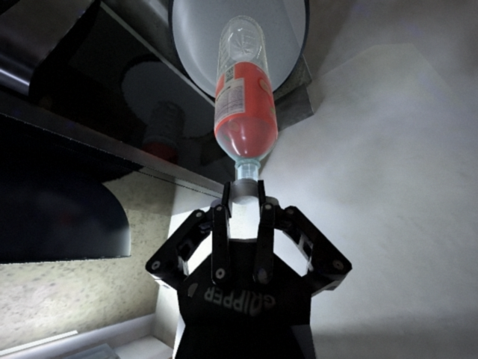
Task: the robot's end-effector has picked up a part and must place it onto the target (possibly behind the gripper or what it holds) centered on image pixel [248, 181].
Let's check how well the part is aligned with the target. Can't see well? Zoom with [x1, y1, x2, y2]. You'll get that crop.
[190, 140, 290, 240]
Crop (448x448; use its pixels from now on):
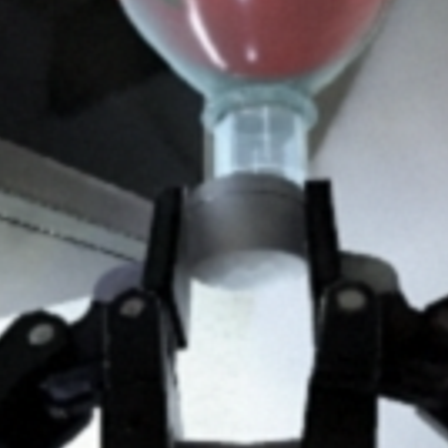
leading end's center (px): [247, 200]
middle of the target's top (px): [261, 184]
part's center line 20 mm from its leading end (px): [250, 272]
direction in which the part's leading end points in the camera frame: [-0.02, -0.88, 0.48]
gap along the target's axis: 5.8 mm
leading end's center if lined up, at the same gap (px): [262, 204]
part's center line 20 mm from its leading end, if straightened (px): [248, 274]
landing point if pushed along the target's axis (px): [246, 180]
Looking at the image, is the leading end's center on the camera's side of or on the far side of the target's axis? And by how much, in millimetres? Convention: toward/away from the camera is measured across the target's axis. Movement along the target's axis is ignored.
Can't tell exactly from this view: probably between 11.0 mm to the camera's side and 2.0 mm to the camera's side. A closer look or another angle would help.
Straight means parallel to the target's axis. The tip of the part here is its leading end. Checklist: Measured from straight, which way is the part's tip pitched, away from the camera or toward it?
The tip is pitched 4° away from the camera.
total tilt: 4 degrees
